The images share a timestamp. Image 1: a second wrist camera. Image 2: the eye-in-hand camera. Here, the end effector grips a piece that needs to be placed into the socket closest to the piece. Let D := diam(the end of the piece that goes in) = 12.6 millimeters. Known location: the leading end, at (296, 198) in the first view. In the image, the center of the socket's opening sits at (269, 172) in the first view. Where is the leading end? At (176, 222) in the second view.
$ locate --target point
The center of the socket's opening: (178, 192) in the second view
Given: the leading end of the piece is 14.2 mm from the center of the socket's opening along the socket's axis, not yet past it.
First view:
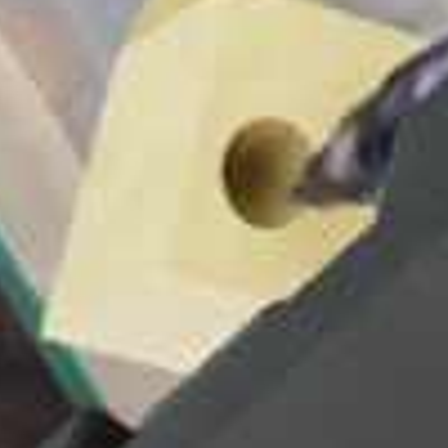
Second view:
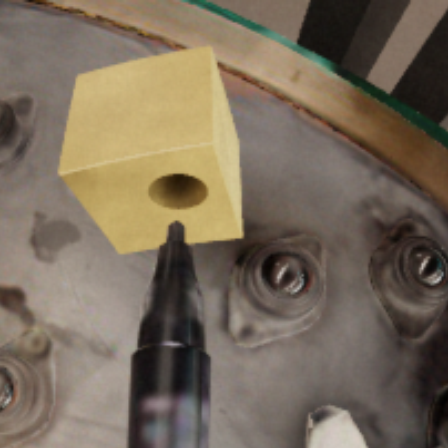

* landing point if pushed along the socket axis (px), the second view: (178, 172)
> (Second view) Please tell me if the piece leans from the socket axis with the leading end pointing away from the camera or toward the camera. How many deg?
toward, 3°
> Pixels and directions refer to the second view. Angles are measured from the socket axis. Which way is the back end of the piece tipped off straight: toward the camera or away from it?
The back end is tipped away from the camera.
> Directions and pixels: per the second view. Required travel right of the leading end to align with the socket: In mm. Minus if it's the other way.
0.1
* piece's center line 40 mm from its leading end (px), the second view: (169, 407)
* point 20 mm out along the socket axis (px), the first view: (344, 131)
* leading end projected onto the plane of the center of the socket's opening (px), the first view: (243, 226)
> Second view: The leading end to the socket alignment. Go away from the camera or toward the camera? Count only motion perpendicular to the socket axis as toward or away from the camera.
away
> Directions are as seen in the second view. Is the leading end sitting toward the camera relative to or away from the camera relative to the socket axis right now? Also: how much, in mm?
toward, 7.3 mm
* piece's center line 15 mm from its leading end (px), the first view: (359, 162)
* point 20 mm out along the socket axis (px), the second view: (176, 262)
